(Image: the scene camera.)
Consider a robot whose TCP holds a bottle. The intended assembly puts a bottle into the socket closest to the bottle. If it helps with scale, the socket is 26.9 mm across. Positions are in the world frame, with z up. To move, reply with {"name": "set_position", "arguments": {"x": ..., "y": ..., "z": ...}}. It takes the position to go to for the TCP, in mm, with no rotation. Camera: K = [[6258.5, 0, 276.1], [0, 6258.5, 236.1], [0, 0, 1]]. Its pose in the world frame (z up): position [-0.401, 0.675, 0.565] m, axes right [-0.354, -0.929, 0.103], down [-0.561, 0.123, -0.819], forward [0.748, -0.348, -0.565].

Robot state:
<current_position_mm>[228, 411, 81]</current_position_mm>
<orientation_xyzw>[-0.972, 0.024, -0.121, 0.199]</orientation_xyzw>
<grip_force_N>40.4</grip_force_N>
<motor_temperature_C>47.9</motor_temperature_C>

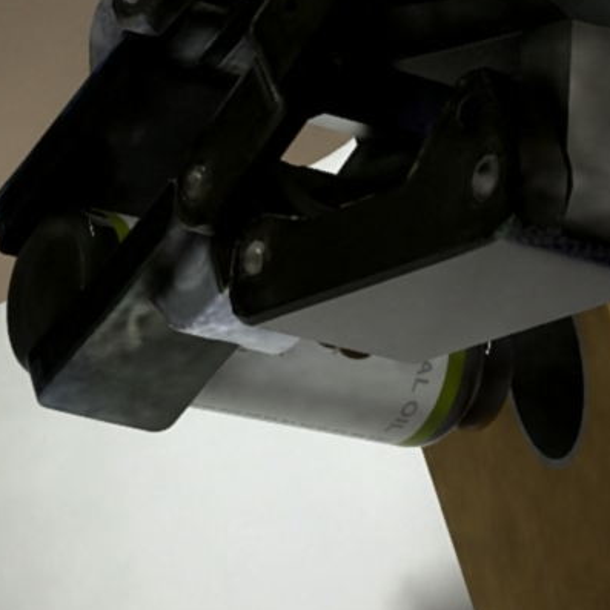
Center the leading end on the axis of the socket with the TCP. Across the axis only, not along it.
{"name": "set_position", "arguments": {"x": 228, "y": 411, "z": 82}}

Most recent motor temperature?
47.9 C
